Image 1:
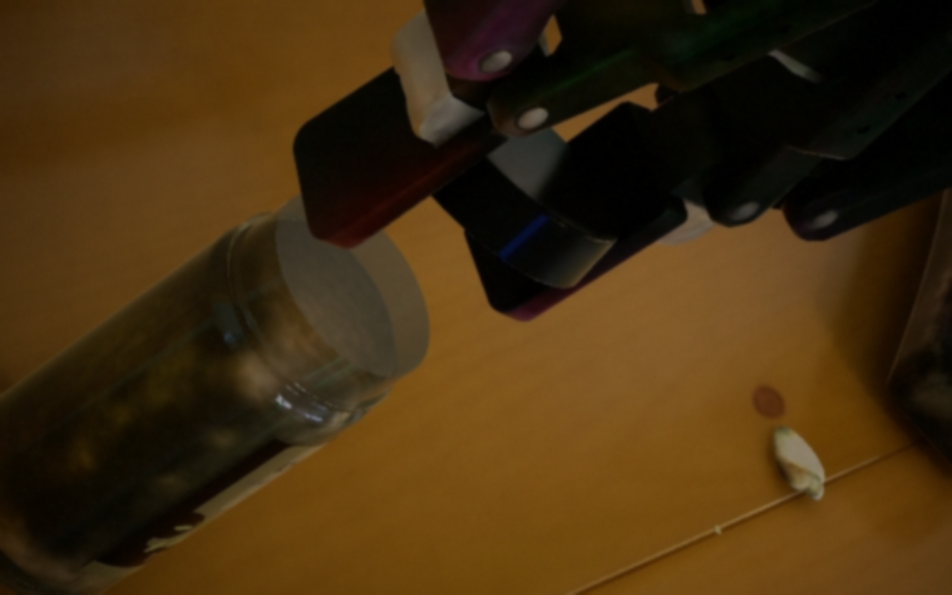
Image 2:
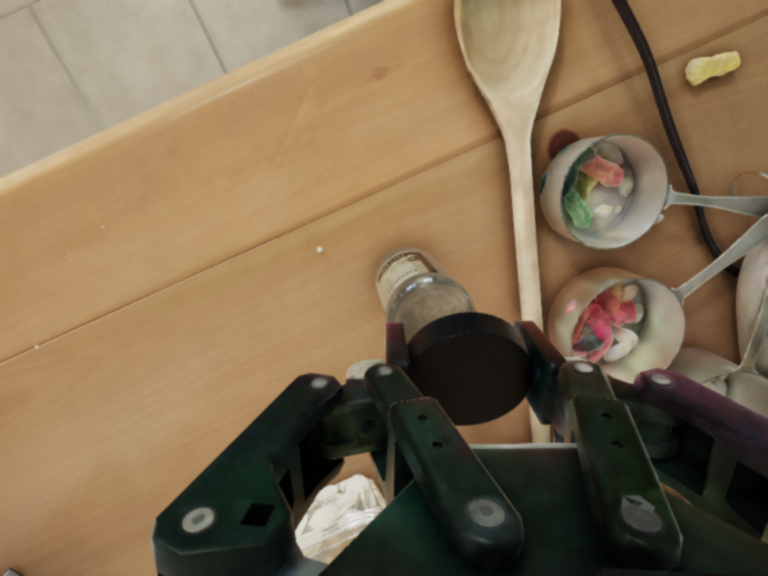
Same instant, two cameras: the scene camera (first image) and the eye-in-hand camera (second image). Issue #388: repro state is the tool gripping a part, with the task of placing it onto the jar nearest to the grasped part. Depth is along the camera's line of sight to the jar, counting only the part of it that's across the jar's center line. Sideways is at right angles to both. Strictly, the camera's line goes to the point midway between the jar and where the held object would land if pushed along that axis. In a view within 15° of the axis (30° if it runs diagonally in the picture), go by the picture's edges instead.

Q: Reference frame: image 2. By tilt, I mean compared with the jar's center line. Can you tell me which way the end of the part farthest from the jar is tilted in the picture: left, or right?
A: Left
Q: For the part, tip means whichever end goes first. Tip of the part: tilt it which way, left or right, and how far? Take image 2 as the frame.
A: 5° to the left
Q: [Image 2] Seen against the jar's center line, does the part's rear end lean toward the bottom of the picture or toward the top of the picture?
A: down
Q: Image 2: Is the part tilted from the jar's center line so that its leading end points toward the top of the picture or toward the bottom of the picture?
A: up
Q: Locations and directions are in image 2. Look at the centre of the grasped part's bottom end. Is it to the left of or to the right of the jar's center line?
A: right
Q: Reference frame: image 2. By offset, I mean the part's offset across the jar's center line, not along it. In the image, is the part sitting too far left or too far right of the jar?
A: Right
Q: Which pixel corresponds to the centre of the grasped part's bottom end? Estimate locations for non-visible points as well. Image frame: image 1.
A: [479, 192]
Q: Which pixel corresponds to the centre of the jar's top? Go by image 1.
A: [353, 283]
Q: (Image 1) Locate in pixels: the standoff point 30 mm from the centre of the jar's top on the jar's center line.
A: [479, 195]
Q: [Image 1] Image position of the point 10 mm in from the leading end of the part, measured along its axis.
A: [520, 150]
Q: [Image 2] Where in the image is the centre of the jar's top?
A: [438, 330]
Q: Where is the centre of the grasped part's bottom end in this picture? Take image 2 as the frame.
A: [463, 361]
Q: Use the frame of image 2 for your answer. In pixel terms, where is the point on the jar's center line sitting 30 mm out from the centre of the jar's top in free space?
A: [457, 361]
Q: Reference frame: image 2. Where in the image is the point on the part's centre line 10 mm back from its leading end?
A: [468, 381]
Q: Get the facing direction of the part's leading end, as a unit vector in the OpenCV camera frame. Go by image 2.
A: [0.00, -0.55, 0.84]
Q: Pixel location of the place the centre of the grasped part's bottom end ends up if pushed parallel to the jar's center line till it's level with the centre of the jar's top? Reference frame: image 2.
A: [443, 328]
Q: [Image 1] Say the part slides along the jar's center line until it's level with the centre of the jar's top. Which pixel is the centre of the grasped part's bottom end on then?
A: [347, 285]
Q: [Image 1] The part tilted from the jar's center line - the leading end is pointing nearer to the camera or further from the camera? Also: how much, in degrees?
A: 15 degrees nearer
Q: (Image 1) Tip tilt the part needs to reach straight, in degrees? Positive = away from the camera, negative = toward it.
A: +15°
